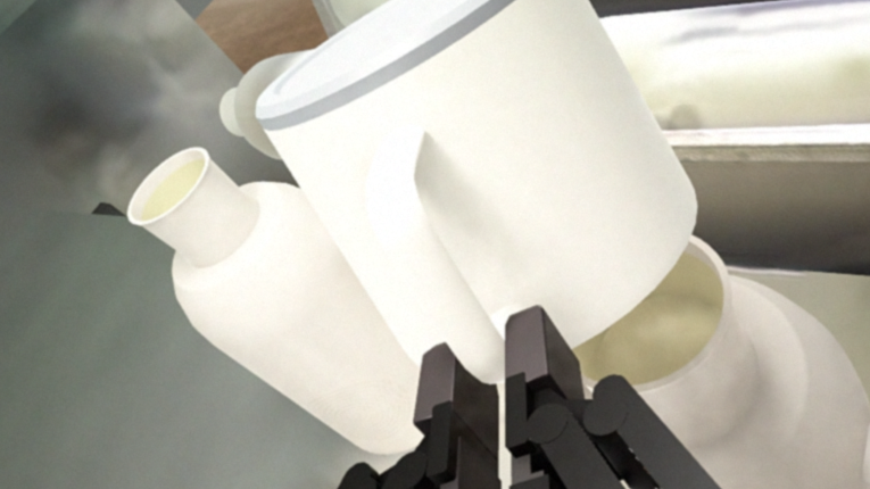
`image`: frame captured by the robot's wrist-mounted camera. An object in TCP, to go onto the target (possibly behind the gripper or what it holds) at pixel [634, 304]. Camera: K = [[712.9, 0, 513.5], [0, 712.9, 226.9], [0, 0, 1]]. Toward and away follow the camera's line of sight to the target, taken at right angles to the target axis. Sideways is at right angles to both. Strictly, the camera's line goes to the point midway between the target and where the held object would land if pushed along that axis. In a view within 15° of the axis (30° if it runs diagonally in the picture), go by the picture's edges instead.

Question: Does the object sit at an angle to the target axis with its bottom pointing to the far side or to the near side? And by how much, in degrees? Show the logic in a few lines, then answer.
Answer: If it were straight, the object would be seen about 44° from end-on
It's seen about 62° from end-on
Its top leans 62 - 44 = 18° to the far side, so its bottom points to the near side
=> near side, 18°
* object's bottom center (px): (540, 255)
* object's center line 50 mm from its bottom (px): (450, 104)
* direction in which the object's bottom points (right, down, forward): [0.47, 0.77, 0.43]
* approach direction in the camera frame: [0.42, 0.59, 0.68]
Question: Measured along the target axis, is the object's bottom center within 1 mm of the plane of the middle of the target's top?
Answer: no
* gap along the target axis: 43.9 mm
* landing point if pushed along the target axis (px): (594, 332)
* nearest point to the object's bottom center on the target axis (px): (585, 223)
